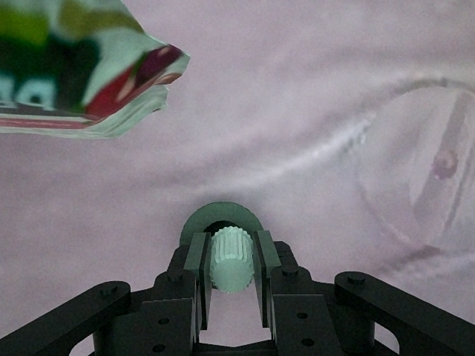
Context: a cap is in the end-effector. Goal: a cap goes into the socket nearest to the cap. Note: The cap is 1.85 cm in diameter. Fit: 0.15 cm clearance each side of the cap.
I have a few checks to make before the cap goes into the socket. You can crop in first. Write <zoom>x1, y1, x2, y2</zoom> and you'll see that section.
<zoom>170, 200, 280, 310</zoom>
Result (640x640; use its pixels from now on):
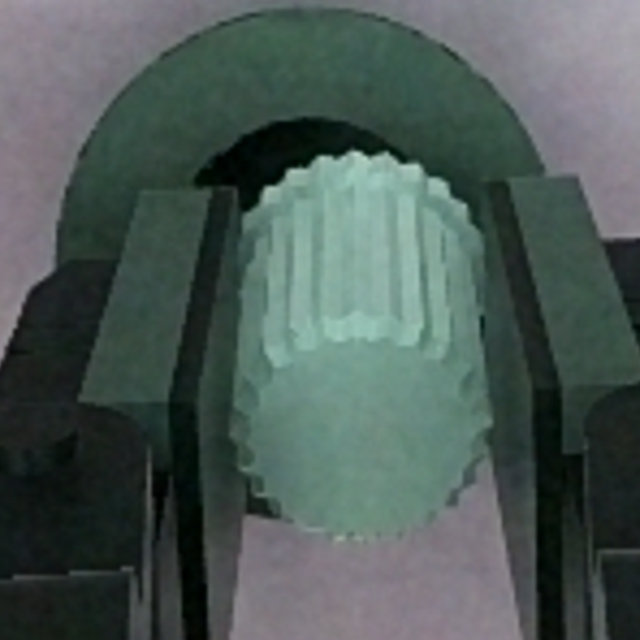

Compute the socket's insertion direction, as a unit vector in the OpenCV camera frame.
[-0.03, 0.12, 0.99]

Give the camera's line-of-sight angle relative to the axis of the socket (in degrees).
4

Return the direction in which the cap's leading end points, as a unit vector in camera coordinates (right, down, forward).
[-0.02, -0.28, 0.96]

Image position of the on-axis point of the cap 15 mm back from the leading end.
(360, 371)

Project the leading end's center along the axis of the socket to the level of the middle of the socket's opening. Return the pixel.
(357, 262)

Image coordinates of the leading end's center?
(358, 267)

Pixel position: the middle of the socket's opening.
(309, 261)

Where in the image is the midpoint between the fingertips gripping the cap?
(367, 350)

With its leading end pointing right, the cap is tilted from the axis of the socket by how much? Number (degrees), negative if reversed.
0

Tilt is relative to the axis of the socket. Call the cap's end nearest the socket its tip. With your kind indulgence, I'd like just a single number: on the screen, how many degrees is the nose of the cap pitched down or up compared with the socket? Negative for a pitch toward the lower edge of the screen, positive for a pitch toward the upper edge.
+23°

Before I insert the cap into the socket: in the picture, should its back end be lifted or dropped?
Lifted

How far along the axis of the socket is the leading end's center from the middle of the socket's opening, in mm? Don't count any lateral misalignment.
Can't tell exactly from nearly end-on: roughly 0 to 10 mm. A side view would help.

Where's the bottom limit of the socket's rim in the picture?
(308, 407)

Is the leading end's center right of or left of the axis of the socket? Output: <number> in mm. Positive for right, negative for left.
4

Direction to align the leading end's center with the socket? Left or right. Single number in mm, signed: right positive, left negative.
-4

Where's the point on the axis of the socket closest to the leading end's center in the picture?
(307, 266)
